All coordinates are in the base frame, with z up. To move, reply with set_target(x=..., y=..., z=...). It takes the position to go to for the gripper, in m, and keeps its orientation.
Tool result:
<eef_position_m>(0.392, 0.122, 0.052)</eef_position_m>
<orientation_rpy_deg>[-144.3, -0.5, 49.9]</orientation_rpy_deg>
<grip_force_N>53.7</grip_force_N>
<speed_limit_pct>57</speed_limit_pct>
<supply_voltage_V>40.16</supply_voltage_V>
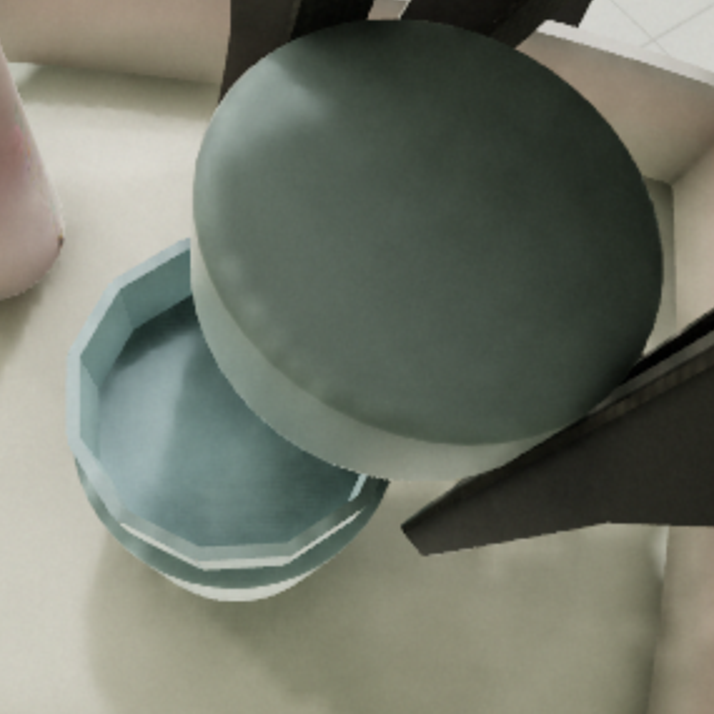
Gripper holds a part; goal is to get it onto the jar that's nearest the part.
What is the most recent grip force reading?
53.7 N

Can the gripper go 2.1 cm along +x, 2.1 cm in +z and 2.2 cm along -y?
set_target(x=0.413, y=0.100, z=0.073)
